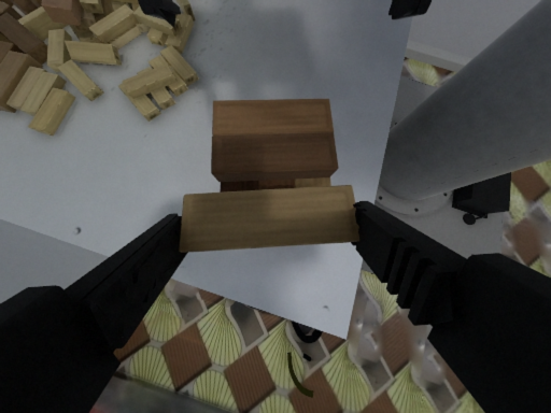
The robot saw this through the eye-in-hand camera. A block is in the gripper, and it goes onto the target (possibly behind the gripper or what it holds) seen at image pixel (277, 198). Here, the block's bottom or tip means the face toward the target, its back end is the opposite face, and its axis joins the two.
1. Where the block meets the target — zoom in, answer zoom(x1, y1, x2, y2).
zoom(160, 130, 390, 360)
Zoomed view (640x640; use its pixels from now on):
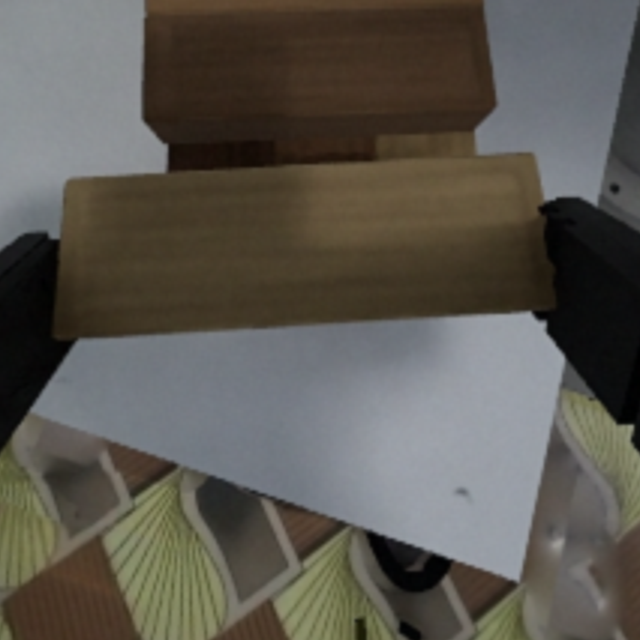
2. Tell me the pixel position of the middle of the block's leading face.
[308, 256]
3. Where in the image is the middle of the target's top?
[325, 189]
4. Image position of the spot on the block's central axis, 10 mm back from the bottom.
[306, 244]
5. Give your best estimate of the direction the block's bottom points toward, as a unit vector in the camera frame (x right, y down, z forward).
[0.00, 0.26, 0.97]
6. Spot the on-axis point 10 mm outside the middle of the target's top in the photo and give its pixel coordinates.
[328, 176]
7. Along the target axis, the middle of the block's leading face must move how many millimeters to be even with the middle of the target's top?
Hard to tell from nearly end-on: about 12 to 23 mm. A side view would help.
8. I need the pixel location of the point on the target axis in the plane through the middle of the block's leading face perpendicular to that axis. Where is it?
[330, 162]
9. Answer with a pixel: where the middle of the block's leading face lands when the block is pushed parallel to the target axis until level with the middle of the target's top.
[307, 265]
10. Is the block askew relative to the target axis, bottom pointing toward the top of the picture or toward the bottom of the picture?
Down
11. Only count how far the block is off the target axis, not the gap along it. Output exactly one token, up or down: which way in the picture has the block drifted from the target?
down
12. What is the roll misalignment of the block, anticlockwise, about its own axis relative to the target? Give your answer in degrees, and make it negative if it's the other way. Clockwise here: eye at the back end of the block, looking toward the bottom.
1
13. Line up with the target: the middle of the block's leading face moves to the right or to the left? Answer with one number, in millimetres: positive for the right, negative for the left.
3.6
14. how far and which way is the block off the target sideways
3.6 mm left
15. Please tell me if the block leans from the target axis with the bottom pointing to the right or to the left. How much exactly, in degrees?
Right, 2°
